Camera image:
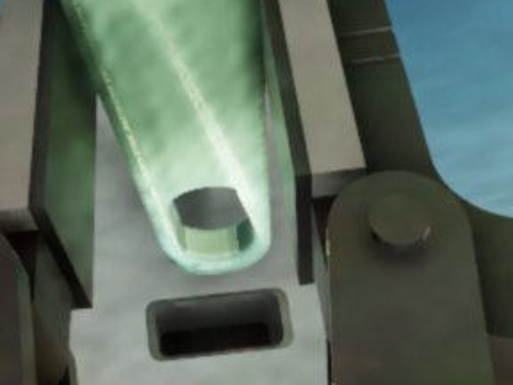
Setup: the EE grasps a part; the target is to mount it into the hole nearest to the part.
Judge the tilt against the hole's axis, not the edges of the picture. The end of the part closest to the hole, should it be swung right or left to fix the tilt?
It should be swung left.
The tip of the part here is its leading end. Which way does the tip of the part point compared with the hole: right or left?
Right
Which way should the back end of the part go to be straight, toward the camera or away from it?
Toward the camera, by 12°.
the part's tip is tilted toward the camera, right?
yes
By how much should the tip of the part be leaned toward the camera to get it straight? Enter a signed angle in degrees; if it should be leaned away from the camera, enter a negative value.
-12°
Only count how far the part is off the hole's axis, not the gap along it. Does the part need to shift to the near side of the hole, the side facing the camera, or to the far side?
near
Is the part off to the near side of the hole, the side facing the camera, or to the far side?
far
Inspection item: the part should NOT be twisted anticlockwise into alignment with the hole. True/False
False
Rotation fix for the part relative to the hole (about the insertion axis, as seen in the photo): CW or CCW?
CCW
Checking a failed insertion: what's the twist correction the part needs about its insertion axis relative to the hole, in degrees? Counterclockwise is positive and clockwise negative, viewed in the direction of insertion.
2°
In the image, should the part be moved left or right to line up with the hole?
Right
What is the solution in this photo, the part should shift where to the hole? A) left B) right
B
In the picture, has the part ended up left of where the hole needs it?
Yes
